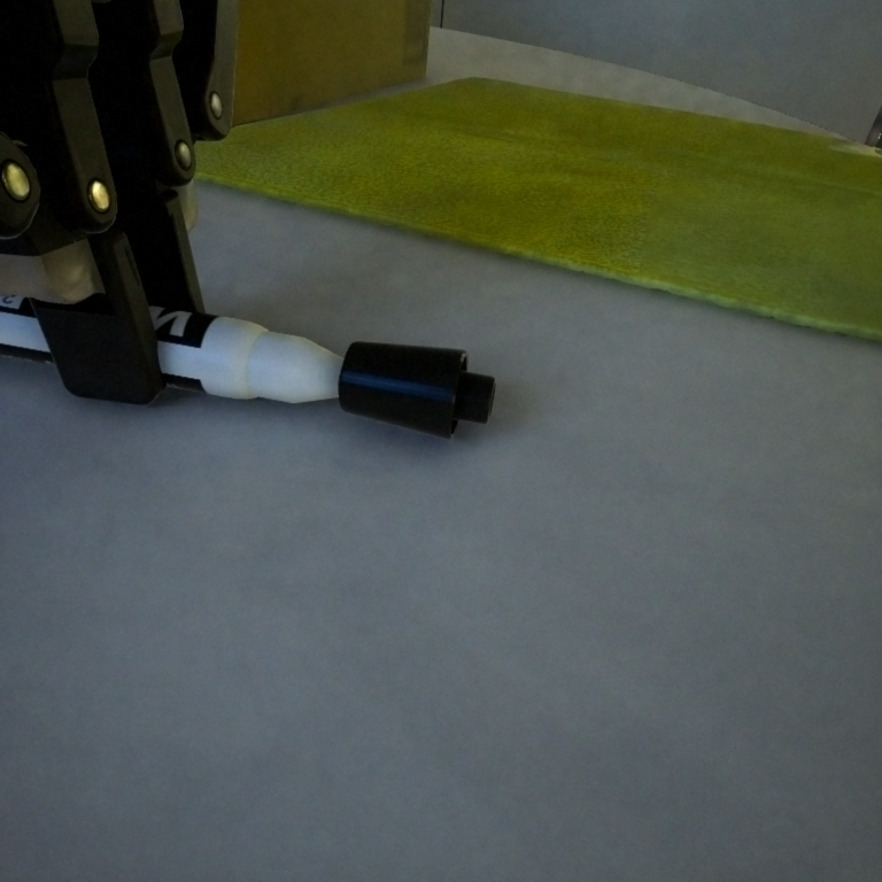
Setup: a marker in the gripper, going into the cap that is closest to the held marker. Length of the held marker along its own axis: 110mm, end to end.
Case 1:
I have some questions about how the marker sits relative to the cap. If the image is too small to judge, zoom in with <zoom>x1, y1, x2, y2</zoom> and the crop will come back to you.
<zoom>150, 220, 460, 530</zoom>
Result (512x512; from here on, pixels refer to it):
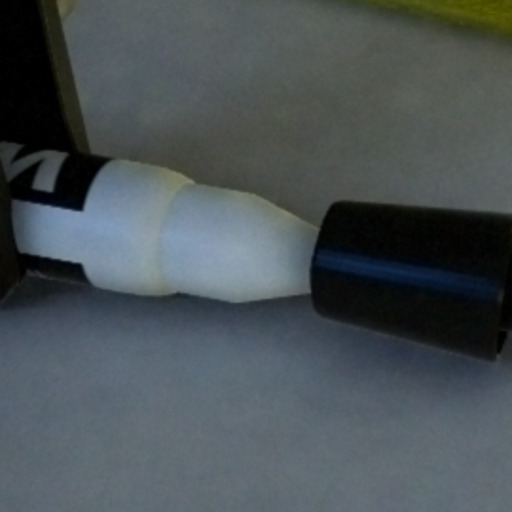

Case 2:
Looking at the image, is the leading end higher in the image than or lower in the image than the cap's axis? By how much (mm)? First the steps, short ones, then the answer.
Leading end at (318, 262), cap at (331, 259)
Gap along the axis ≈ 2.2 mm
Pushed straight in, it lands at (335, 265)
Its miss has a component of 4.8 px toward the bottom of the picture
Scale that way ≈ 7.78 px/mm
Offset = 4.8 / 7.78 = 0.6 mm
So: Lower, 0.6 mm

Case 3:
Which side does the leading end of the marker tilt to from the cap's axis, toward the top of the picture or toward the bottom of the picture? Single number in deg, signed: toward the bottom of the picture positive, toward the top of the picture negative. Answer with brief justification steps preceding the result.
Leading end at (318, 262)
30 mm back along its center line: (101, 221)
If it were straight, that would be at (102, 225)
The difference has a component of 2.9 px toward the top of the picture
At about 7.55 px/mm, that's 2.9 / 7.55 = 0.4 mm
Its tail end leans asin(0.4 / 30) = 1° that way, so its leading end points toward the bottom of the picture
So: 1

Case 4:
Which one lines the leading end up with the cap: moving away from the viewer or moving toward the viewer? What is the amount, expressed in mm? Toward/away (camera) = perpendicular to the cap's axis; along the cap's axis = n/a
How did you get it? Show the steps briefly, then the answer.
Leading end at (318, 262), cap at (331, 259)
Gap along the axis ≈ 2.2 mm
Pushed straight in, it lands at (335, 265)
Its miss has a component of 4.8 px away from the viewer
Scale that way ≈ 1.97 px/mm
Offset = 4.8 / 1.97 = 2.4 mm
So: Toward, 2.4 mm

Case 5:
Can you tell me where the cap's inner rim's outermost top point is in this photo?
(340, 202)

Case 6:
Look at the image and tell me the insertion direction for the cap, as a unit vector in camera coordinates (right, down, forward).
[0.98, 0.18, -0.11]

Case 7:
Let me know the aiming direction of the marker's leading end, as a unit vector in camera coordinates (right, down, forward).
[0.98, 0.19, -0.09]

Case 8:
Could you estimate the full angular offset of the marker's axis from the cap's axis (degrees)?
1 degree
